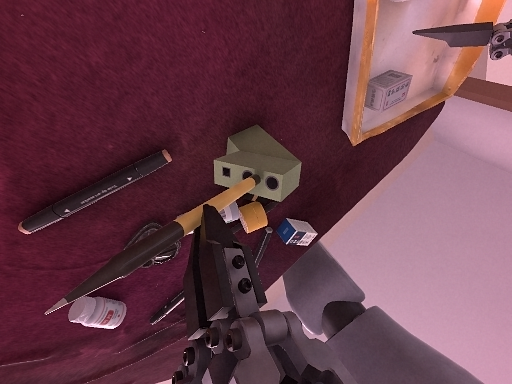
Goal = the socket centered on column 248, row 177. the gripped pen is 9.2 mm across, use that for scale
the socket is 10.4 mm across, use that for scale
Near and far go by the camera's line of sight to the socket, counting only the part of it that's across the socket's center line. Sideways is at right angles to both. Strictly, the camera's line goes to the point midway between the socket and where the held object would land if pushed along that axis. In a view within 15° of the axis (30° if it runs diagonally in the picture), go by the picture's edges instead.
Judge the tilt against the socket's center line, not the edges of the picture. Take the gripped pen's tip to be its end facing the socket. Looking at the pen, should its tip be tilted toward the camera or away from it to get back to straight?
toward
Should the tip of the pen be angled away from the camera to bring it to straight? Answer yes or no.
no
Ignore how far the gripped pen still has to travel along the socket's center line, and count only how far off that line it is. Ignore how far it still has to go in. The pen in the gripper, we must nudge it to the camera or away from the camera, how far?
Away from the camera, 7.1 mm.
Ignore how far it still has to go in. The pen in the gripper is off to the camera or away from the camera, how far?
To the camera, 7.1 mm.
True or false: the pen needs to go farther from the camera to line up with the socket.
True
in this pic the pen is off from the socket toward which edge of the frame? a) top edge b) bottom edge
b
